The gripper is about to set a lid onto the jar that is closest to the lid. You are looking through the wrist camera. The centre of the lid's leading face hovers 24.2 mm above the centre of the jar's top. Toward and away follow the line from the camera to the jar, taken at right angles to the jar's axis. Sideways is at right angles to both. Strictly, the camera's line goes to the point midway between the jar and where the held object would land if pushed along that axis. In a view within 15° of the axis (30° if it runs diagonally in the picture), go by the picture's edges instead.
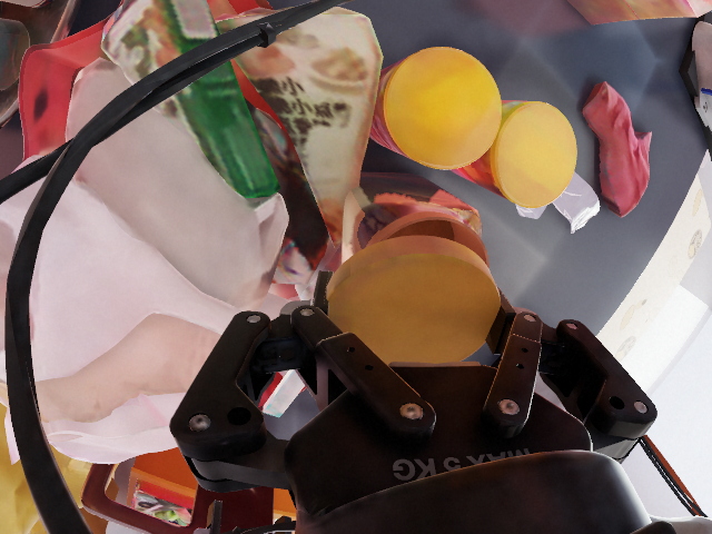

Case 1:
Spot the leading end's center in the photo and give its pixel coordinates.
(410, 308)
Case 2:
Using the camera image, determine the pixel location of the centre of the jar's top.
(427, 283)
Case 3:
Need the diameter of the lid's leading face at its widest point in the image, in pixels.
172
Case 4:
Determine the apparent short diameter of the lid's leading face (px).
122
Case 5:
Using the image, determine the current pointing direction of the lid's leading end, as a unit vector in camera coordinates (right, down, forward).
[0.01, -0.62, 0.78]
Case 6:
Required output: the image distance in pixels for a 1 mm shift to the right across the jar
1.9
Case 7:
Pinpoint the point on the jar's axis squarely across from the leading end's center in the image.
(444, 308)
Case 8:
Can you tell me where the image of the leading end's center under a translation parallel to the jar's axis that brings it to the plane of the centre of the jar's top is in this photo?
(397, 283)
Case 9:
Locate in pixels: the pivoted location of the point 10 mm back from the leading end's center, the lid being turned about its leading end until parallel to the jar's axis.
(416, 321)
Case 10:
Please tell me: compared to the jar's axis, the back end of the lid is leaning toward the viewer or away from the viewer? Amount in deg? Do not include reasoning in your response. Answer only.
6° away
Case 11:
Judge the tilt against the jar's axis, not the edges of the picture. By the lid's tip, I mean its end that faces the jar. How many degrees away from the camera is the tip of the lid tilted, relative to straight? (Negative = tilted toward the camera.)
-6°
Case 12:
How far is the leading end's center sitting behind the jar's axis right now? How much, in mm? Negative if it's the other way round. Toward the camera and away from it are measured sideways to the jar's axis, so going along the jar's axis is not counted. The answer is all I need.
-10
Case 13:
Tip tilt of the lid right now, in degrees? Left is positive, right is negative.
-14°
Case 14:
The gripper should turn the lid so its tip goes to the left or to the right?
So the tip goes to the left.
